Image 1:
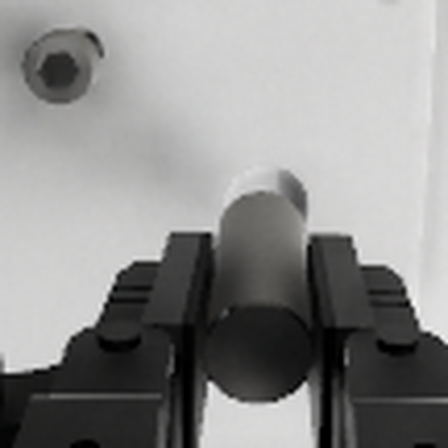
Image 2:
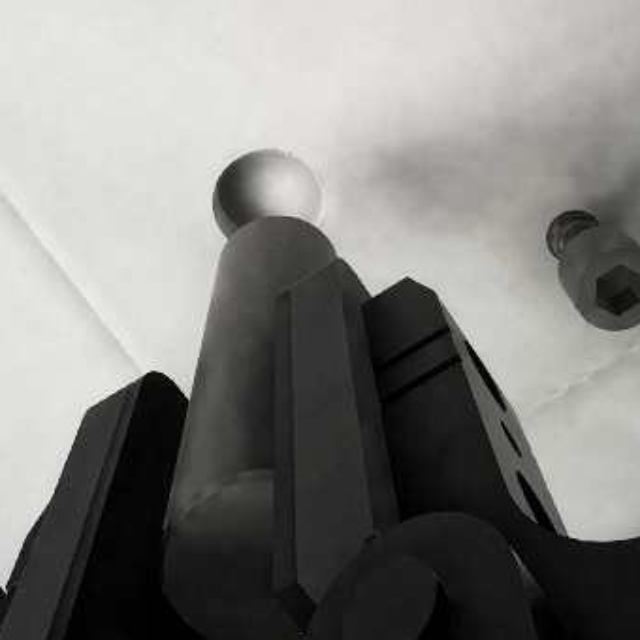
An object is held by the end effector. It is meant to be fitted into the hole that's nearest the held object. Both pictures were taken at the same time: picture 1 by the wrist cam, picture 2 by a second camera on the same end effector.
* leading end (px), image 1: (261, 230)
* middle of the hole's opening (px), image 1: (266, 206)
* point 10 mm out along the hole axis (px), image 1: (265, 223)
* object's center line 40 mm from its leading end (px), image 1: (259, 325)
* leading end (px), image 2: (278, 270)
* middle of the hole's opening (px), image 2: (268, 202)
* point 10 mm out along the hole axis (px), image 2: (267, 228)
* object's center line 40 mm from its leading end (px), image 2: (268, 481)
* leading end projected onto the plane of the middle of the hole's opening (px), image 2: (280, 212)
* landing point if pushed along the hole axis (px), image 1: (264, 195)
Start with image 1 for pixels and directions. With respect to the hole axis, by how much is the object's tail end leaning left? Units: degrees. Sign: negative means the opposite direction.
-1
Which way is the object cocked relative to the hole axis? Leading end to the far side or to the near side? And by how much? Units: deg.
0 degrees
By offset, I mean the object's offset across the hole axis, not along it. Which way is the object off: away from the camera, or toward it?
toward
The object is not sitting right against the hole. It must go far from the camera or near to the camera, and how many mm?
Far from the camera, by 2.3 mm.
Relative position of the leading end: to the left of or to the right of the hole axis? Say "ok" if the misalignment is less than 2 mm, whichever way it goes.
ok
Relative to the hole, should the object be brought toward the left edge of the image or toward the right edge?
It should be brought toward the right edge.
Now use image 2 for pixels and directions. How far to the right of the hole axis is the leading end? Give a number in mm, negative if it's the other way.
1.8
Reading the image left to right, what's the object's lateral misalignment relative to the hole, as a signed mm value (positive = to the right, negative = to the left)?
+1.8 mm
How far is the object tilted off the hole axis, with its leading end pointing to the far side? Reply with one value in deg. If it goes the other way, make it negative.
-1
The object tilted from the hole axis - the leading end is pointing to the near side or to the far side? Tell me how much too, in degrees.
near side, 1 degree
